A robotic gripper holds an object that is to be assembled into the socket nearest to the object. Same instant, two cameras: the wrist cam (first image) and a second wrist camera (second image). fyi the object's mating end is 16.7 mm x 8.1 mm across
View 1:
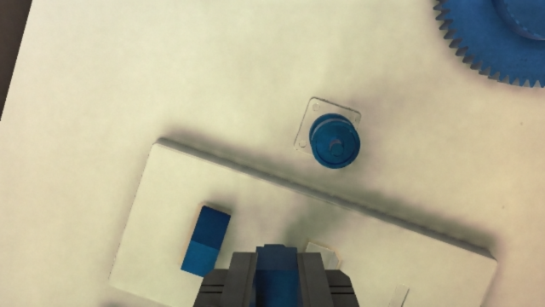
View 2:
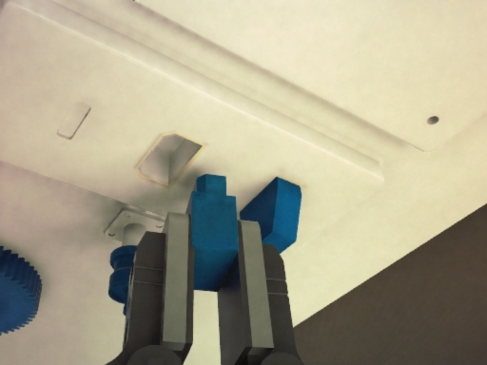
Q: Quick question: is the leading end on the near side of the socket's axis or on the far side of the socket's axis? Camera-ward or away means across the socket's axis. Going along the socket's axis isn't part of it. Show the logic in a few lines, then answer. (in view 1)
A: View 1: leading end at (276, 269), socket at (314, 275)
View 2: leading end at (206, 193), socket at (167, 160)
Let g be the gap along the axis, d the offset away from view 1's camera, and s the offset to the right in view 1
s ≈ -11.7 mm
In view 1 it looks -3.3 mm out along the axis: 0.39 g + 0.92 d + 0.07 s = -3.3
In view 2 it looks 9.1 mm out along the axis: 0.74 g - 0.67 d - 0.05 s = 9.1
Solving: g = 6.6 mm, d = -5.5 mm
=> Near side

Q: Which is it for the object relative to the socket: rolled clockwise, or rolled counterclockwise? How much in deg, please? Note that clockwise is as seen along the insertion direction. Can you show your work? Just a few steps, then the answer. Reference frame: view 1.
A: Across its leading end, its midline runs from (264, 269) to (289, 269)
Matched to the socket, that would run from (264, 265) to (289, 273)
So it's rolled about 19° counterclockwise
=> Counterclockwise, 19 degrees

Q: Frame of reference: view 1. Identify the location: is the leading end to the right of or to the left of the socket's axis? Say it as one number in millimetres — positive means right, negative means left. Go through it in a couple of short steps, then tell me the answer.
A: Leading end at (276, 269), socket at (314, 275)
Gap along the axis ≈ 6.5 mm
Pushed straight in, it lands at (277, 261)
Its miss has a component of 36.7 px left
Scale that way ≈ 3.12 px/mm
Offset = 36.7 / 3.12 = 11.8 mm
=> -11.8

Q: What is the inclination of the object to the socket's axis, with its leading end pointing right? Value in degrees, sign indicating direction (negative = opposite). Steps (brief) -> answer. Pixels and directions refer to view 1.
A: Leading end at (276, 269)
20 mm back along its center line: (277, 298)
If it were straight, that would be at (276, 298)
The difference has a component of 0.7 px right
At about 3.65 px/mm, that's 0.7 / 3.65 = 0.2 mm
Its tail end leans asin(0.2 / 20) = 1° that way, so its leading end points left
=> -1
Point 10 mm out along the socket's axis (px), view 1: (316, 289)
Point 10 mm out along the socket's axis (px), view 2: (166, 186)
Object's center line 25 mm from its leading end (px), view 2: (207, 267)
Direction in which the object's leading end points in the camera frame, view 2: [-0.05, -0.76, 0.65]
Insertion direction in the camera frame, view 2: [-0.06, -0.76, 0.64]
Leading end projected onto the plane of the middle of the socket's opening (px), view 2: (205, 175)
